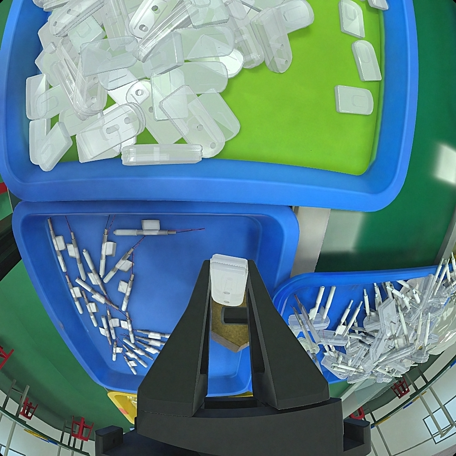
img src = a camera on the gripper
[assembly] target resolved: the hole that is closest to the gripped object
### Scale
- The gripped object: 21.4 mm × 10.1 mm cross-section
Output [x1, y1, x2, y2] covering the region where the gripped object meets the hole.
[180, 250, 280, 350]
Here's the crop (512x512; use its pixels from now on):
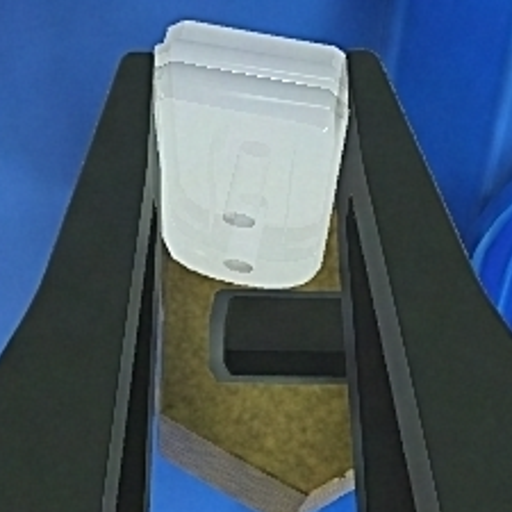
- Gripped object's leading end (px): (245, 254)
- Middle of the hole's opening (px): (306, 336)
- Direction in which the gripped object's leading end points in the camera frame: [-0.01, 0.67, 0.74]
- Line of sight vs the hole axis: 19 degrees
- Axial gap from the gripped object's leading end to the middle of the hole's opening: 8 mm
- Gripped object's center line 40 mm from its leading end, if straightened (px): (272, 116)
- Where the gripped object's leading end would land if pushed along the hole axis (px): (241, 275)
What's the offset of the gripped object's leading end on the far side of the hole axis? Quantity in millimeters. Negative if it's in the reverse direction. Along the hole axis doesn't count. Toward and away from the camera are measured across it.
7
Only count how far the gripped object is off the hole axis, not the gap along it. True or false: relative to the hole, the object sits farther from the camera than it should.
True
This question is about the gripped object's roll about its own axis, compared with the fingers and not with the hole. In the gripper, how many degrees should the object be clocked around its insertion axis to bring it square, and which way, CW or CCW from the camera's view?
13° CCW
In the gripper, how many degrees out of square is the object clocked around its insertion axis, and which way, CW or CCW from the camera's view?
13° CW
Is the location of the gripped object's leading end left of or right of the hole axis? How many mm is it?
Left, 11 mm
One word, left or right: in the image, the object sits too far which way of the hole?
left
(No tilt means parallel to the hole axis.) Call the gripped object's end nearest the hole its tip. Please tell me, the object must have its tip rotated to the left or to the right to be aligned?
To the left.
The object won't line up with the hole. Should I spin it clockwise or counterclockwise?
Spin it 12° counterclockwise.
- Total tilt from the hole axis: 4 degrees
